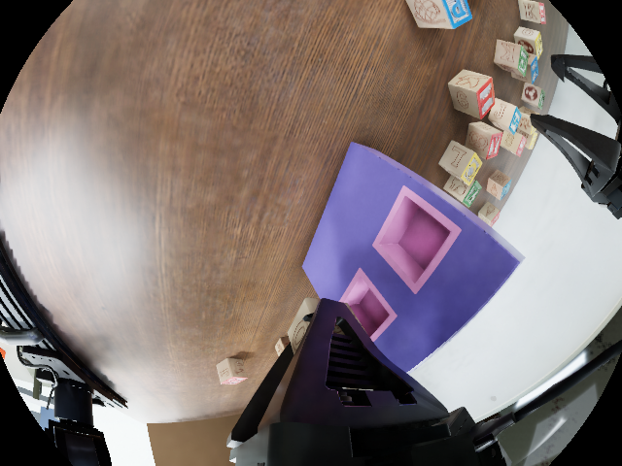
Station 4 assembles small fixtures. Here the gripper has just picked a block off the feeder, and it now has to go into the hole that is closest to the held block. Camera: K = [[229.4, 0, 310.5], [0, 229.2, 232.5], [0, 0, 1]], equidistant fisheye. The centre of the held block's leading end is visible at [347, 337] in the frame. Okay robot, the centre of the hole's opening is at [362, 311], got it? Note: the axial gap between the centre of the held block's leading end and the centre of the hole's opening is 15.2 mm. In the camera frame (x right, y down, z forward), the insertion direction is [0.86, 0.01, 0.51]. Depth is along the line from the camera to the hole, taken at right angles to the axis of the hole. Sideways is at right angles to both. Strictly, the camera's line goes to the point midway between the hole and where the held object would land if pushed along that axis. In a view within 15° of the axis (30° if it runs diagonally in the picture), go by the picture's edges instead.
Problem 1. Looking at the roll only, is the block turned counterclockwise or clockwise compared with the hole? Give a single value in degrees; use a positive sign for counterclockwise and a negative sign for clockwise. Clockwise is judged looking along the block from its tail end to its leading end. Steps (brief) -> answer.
Across its leading end, its midline runs from [338, 320] to [357, 356]
Matched to the hole, that would run from [340, 317] to [355, 359]
So it's rolled about 11° counterclockwise
Answer: 11
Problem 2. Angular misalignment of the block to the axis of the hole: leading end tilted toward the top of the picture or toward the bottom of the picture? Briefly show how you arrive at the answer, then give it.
Leading end at [347, 337]
20 mm back along its center line: [318, 336]
If it were straight, that would be at [318, 346]
The difference has a component of 9.8 px toward the top of the picture
At about 1.79 px/mm, that's 9.8 / 1.79 = 5.5 mm
Its tail end leans asin(5.5 / 20) = 16° that way, so its leading end points toward the bottom of the picture
Answer: down
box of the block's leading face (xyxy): [328, 302, 372, 372]
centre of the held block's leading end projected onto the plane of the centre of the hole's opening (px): [366, 331]
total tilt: 16 degrees
